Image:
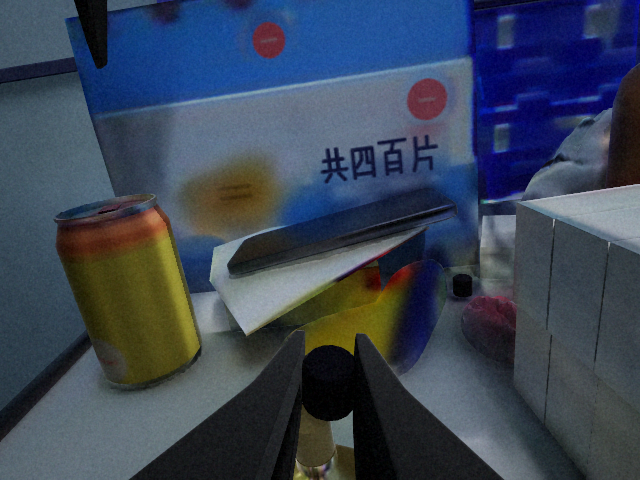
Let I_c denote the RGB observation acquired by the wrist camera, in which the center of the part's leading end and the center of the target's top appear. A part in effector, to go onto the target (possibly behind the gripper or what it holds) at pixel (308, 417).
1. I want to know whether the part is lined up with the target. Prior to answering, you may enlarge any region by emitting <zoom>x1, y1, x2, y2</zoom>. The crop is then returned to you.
<zoom>270, 340, 400, 470</zoom>
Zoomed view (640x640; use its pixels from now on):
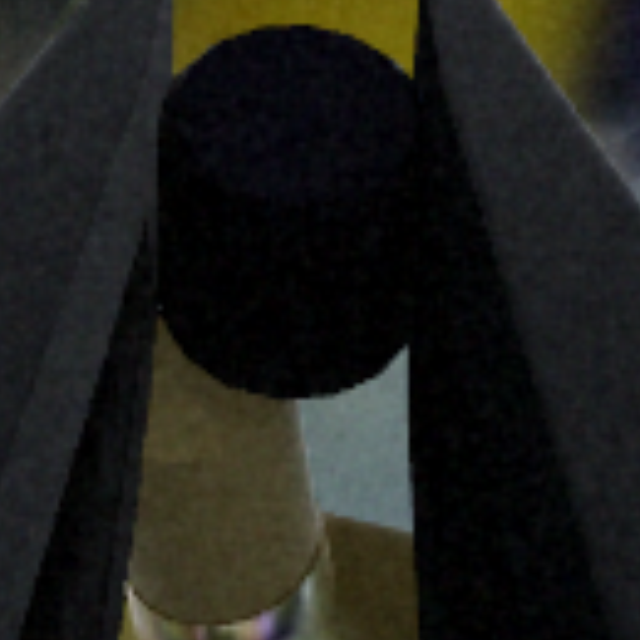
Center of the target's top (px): (191, 380)
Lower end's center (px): (288, 293)
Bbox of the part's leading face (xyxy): [156, 192, 422, 406]
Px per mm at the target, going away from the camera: 13.0
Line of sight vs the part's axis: 41.5°
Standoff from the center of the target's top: 2.6 mm
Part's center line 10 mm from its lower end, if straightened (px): (264, 147)
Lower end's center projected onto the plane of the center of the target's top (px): (294, 329)

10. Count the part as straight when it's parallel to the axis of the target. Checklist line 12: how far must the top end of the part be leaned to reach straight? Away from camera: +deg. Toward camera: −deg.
9.1°

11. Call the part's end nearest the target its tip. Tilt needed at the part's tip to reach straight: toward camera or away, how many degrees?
Toward, 9.1°

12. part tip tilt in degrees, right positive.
-8.3

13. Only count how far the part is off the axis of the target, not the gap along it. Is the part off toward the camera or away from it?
away

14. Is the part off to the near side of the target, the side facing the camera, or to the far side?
far
